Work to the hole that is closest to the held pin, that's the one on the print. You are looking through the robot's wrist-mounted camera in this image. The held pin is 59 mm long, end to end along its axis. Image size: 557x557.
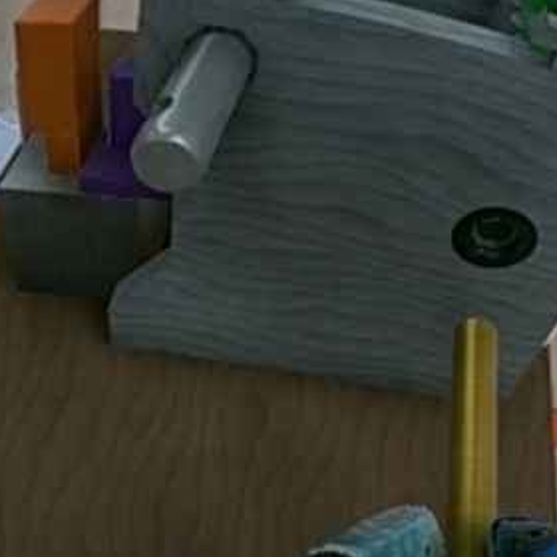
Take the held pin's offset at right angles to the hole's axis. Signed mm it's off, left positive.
3.0 mm
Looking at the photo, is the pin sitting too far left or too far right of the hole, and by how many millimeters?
Too far left, 3.0 mm
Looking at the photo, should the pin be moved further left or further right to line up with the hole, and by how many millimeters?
Further right, 3.0 mm
